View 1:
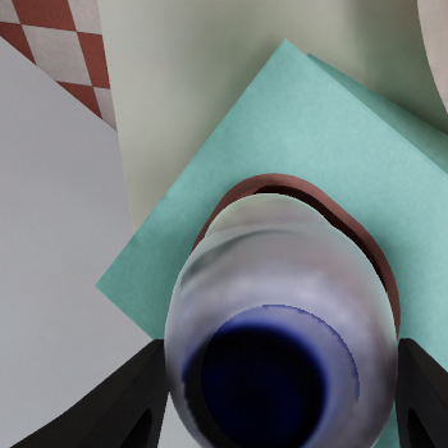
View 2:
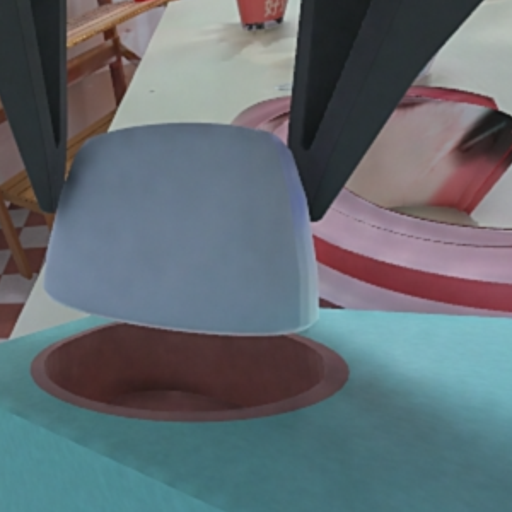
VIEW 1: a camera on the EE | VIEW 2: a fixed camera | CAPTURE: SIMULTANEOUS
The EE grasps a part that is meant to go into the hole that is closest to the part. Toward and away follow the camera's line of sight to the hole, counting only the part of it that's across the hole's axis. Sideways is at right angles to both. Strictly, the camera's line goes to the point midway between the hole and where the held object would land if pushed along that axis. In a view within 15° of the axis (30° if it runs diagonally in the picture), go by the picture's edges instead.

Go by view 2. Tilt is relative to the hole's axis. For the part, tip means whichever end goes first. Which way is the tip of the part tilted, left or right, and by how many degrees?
Left, 9.8 degrees

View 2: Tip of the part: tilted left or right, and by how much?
Left by 9.8°

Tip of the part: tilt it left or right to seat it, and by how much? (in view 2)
Right by 9.8°
